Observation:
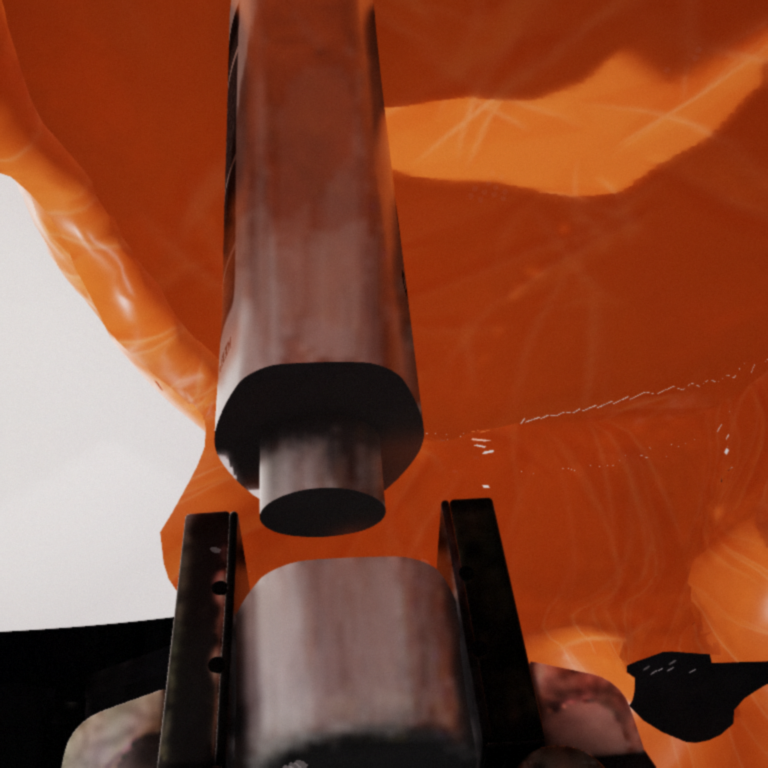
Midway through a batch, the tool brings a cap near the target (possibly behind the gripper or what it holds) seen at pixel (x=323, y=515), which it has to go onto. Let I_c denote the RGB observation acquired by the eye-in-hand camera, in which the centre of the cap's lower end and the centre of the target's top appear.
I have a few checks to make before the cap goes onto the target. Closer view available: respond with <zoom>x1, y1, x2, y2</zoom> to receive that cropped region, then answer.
<zoom>120, 308, 580, 768</zoom>
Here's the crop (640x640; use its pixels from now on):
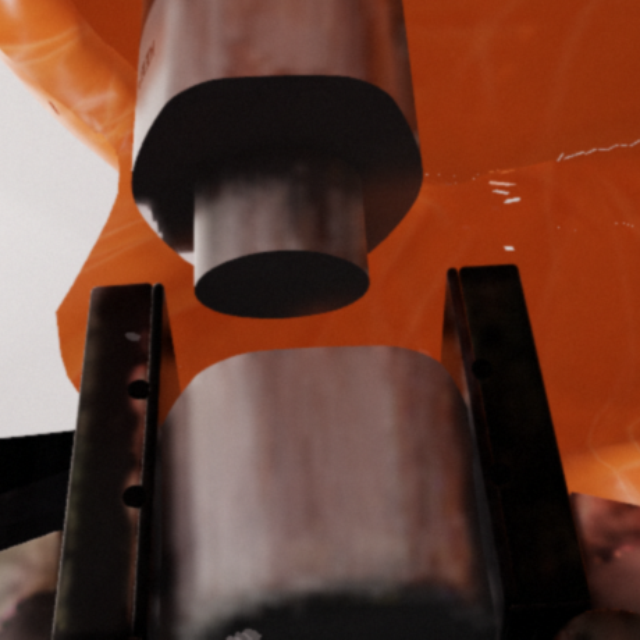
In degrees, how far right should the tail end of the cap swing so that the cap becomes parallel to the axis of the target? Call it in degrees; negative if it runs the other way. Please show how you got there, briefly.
Leading end at (314, 453)
10 mm back along its center line: (320, 554)
If it were straight, that would be at (319, 558)
The difference has a component of 1.0 px right
At about 10.63 px/mm, that's 1.0 / 10.63 = 0.1 mm
Its tail end leans asin(0.1 / 10) = 1° that way, so its leading end points left
So: -1
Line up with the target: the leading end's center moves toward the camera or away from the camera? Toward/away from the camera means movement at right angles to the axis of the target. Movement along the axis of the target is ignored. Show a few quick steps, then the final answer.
Leading end at (314, 453), target at (282, 288)
Gap along the axis ≈ 16.5 mm
Pushed straight on, it lands at (306, 297)
Its miss has a component of 10.1 px away from the camera
Scale that way ≈ 3.72 px/mm
Offset = 10.1 / 3.72 = 2.7 mm
So: Toward
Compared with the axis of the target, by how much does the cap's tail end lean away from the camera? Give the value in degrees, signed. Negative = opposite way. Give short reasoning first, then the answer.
Leading end at (314, 453)
10 mm back along its center line: (320, 554)
If it were straight, that would be at (319, 558)
The difference has a component of 2.7 px toward the camera
At about 2.21 px/mm, that's 2.7 / 2.21 = 1.2 mm
Its tail end leans asin(1.2 / 10) = 7° that way, so its leading end points away from the camera
So: -7
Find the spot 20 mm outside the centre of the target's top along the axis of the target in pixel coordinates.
(289, 483)
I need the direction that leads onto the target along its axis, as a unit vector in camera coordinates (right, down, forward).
[-0.07, -0.85, 0.51]
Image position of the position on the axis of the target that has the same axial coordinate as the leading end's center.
(288, 446)
